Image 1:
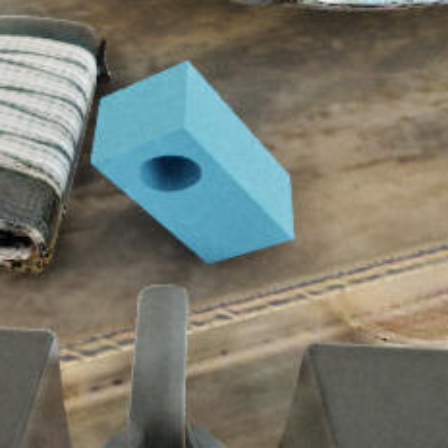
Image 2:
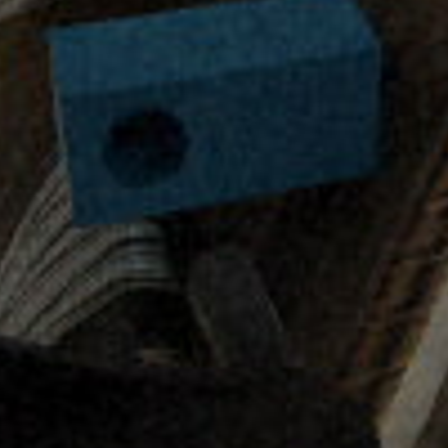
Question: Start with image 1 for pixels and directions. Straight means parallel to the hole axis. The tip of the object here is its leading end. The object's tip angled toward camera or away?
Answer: toward

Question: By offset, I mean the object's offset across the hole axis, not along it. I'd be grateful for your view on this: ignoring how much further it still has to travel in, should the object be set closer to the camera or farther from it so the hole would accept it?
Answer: closer

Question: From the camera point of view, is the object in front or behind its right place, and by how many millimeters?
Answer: Behind, 6.7 mm
